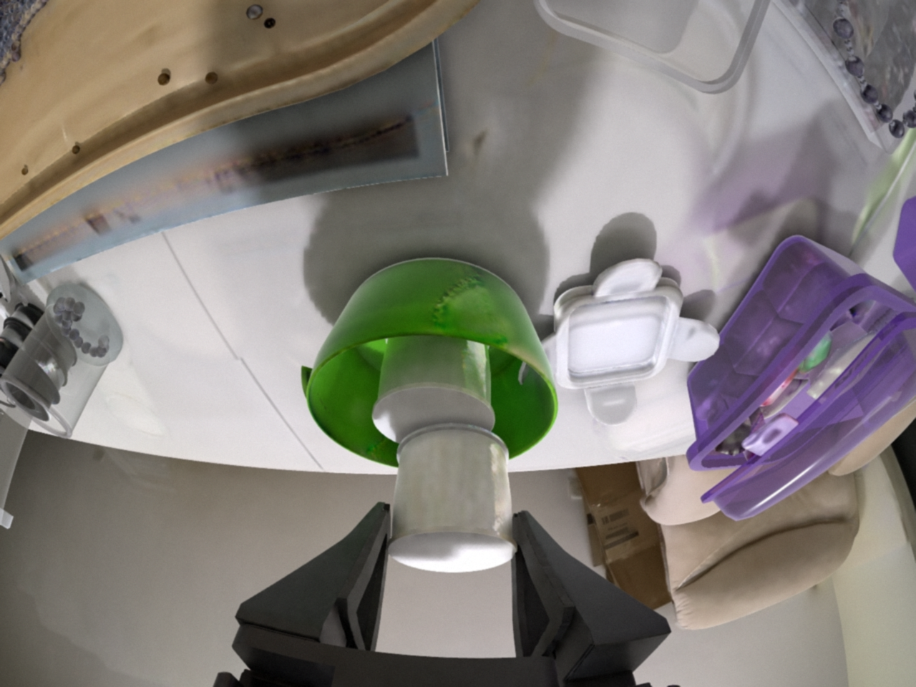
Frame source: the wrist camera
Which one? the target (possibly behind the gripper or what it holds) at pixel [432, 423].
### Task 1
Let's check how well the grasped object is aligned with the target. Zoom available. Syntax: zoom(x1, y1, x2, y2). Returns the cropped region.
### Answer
zoom(300, 320, 590, 610)
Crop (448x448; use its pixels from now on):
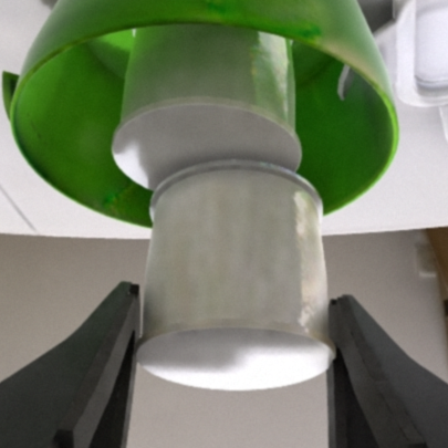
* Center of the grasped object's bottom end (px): (236, 211)
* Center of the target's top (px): (205, 159)
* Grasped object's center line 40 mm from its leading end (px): (235, 342)
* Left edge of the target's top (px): (110, 154)
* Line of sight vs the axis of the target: 58.9°
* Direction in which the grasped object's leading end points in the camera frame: [0.00, -0.65, 0.76]
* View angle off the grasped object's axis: 56.7°
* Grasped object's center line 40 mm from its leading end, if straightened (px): (233, 348)
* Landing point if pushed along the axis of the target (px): (236, 199)
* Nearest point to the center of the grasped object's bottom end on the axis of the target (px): (205, 172)
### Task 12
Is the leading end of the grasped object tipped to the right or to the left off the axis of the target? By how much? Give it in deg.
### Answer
Left, 0.2°
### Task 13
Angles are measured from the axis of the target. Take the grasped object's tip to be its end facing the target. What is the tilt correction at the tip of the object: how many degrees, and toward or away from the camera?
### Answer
6.9° toward the camera
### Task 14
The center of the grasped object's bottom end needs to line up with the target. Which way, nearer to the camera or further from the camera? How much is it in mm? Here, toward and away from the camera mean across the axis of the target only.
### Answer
Nearer, 21 mm
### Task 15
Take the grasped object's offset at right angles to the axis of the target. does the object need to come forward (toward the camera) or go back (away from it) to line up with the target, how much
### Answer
forward, 21 mm
